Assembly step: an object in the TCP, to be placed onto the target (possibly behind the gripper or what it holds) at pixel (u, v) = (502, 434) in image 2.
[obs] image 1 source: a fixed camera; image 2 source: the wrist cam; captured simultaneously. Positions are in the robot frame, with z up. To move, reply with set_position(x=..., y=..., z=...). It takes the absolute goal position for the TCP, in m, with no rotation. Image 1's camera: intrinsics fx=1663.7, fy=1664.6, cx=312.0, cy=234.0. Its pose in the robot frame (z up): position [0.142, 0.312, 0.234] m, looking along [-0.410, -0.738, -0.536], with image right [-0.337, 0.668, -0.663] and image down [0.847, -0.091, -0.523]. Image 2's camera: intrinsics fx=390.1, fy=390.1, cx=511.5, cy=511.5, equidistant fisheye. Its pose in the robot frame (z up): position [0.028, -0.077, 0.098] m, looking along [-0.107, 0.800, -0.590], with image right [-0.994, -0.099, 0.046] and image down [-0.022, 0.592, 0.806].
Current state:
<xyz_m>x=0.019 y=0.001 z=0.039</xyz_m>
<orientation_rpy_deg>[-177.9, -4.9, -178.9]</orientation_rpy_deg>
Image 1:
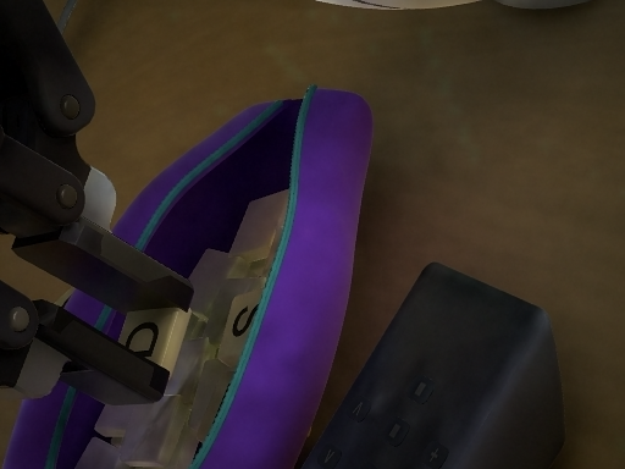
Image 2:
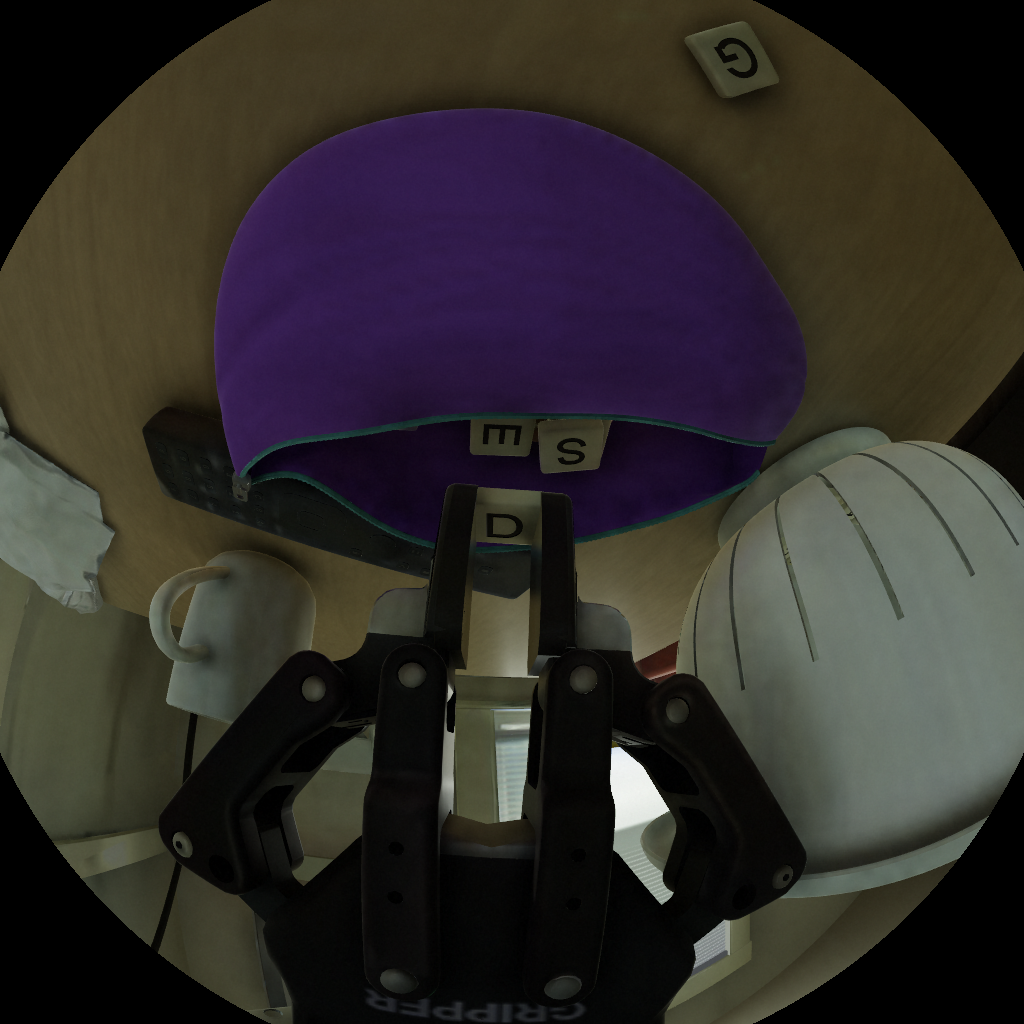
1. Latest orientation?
[-177.9, -4.9, -178.9]
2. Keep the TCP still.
set_position(x=0.019, y=0.001, z=0.039)
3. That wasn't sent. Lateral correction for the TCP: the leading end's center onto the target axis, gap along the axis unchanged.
set_position(x=0.019, y=-0.001, z=0.039)
